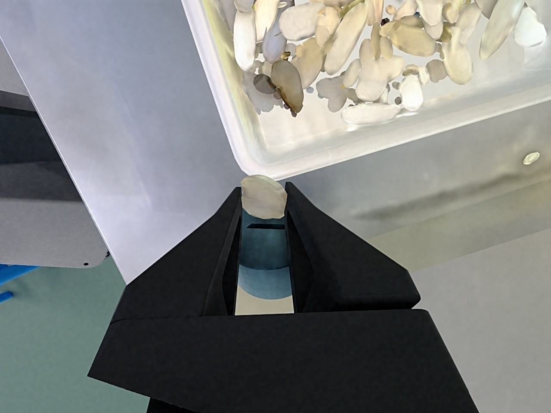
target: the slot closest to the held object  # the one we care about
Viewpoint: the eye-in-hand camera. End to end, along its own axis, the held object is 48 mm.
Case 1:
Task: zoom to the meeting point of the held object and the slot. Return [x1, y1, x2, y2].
[210, 110, 340, 240]
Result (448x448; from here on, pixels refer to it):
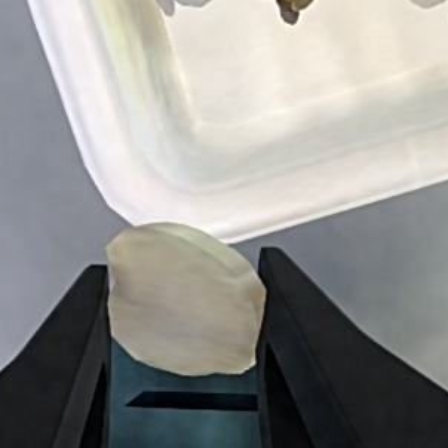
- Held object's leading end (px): (196, 371)
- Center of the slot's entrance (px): (203, 401)
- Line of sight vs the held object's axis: 22.3°
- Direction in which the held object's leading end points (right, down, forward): [0.05, 0.42, 0.91]
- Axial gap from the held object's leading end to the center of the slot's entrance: 2.3 mm
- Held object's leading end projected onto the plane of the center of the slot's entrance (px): (198, 380)
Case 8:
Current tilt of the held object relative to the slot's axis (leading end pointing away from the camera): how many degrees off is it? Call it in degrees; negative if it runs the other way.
22.0
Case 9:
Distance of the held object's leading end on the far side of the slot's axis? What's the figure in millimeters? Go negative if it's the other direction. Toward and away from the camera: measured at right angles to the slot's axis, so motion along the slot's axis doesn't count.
5.1
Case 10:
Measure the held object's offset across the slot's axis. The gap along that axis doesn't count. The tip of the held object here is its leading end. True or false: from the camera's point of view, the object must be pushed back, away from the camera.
False
